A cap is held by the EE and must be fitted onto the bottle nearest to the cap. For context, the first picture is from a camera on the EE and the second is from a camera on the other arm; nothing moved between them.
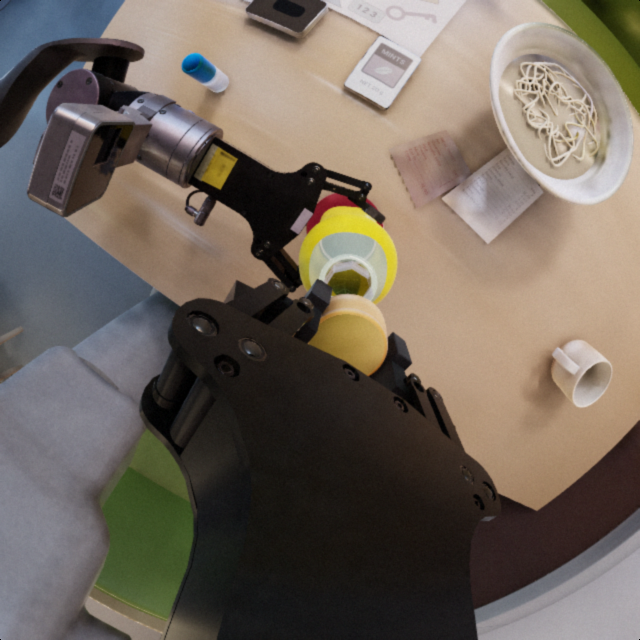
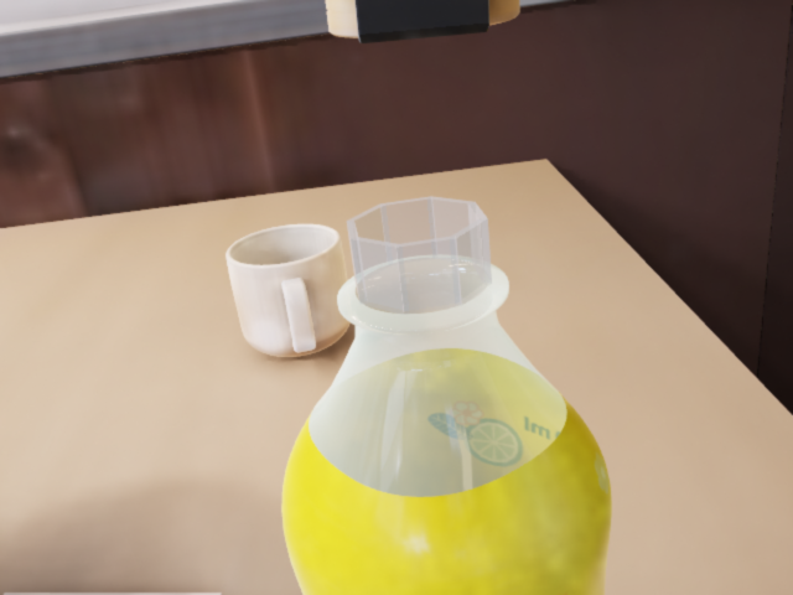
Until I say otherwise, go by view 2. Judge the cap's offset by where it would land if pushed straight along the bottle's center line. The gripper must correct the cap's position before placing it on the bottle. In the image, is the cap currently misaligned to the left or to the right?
To the right
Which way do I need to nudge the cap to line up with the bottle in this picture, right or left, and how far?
Left, 4.7 mm
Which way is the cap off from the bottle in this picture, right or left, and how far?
Right, 4.7 mm
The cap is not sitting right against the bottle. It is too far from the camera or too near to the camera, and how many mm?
Too far from the camera, by 3.8 mm.
